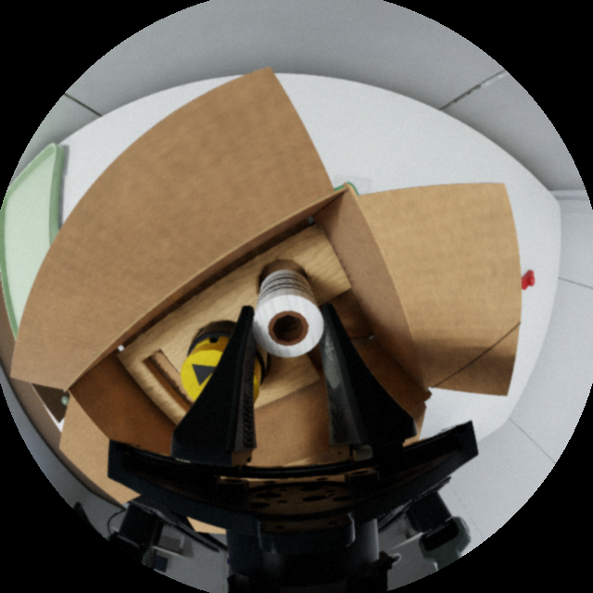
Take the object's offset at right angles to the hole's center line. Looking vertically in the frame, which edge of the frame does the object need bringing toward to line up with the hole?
The top edge

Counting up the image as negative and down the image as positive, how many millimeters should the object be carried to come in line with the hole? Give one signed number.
-4.3 mm

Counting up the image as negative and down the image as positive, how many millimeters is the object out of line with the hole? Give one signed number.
+4.3 mm

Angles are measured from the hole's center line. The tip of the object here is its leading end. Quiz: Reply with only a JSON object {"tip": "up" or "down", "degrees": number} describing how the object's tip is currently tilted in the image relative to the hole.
{"tip": "up", "degrees": 7}
